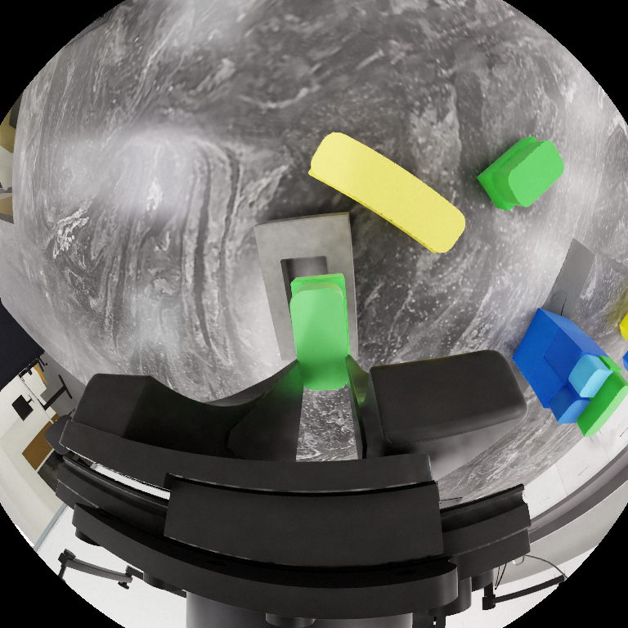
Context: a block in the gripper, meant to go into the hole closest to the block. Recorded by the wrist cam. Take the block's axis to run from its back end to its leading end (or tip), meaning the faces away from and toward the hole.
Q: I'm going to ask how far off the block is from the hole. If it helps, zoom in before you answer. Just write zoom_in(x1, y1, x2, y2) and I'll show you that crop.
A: zoom_in(240, 220, 430, 410)
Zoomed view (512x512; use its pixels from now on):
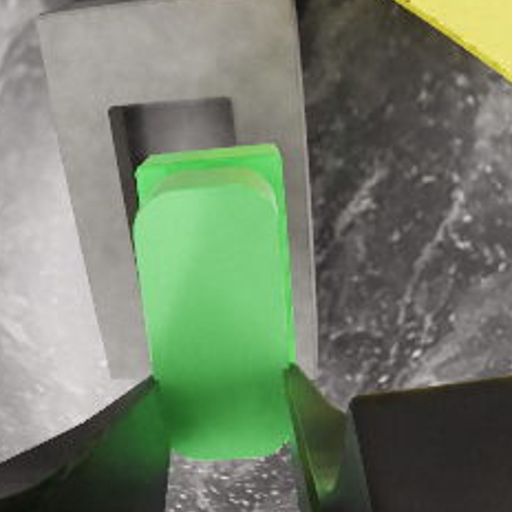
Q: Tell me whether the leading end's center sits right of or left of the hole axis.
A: Right
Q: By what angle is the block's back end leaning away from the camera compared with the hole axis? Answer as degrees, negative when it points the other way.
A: -12.5
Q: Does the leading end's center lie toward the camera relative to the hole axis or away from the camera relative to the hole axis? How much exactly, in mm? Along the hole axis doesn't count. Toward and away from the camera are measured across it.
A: 0.1 mm away
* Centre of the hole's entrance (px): x=184, y=214
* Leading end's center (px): x=224, y=274
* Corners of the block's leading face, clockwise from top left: x=147, y=155, x=276, y=143, x=294, y=381, x=177, y=389
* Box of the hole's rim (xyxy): [106, 96, 254, 313]
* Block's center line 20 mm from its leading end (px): x=221, y=302
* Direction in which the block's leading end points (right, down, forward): [0.07, -0.28, 0.96]
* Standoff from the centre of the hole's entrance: 23.9 mm
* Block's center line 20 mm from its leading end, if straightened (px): x=213, y=317
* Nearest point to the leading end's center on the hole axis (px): x=166, y=253
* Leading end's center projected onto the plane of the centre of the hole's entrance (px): x=235, y=232
